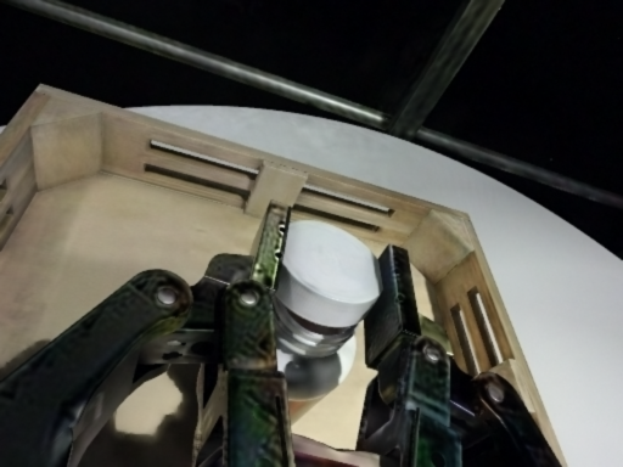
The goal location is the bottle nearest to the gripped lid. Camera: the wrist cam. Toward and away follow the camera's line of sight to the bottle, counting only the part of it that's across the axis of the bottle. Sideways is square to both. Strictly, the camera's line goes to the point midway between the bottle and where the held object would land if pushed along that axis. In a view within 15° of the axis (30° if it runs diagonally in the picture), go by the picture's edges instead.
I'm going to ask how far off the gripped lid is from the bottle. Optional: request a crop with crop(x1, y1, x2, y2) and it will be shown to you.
crop(200, 170, 440, 410)
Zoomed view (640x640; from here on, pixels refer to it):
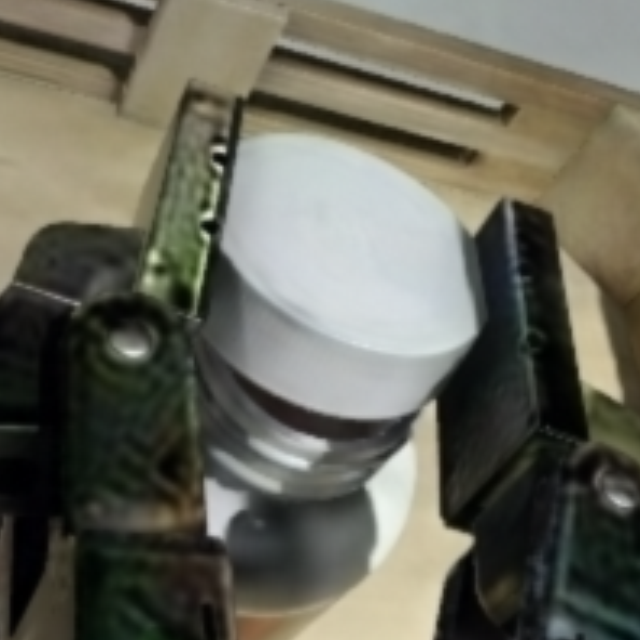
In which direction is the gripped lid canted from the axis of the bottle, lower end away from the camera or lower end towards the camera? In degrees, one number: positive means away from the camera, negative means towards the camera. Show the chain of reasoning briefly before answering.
If it were straight, the gripped lid would be seen about 42° from end-on
It's seen about 52° from end-on
Its tail end leans 52 - 42 = 10° away from the camera, so its lower end points towards the camera
Answer: -10
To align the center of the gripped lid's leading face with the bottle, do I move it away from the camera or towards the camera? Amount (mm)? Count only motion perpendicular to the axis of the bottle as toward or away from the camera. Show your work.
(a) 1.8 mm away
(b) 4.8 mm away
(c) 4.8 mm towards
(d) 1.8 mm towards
Lower end at (315, 297), bottle at (320, 335)
Gap along the axis ≈ 11.1 mm
Pushed straight on, it lands at (283, 341)
Its miss has a component of 27.2 px towards the camera
Scale that way ≈ 5.63 px/mm
Offset = 27.2 / 5.63 = 4.8 mm
Answer: b
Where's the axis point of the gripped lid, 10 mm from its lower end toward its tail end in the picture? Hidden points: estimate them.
(346, 241)
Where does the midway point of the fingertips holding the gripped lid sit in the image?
(344, 193)
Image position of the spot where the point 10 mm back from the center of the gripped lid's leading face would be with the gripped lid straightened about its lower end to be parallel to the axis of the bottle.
(347, 253)
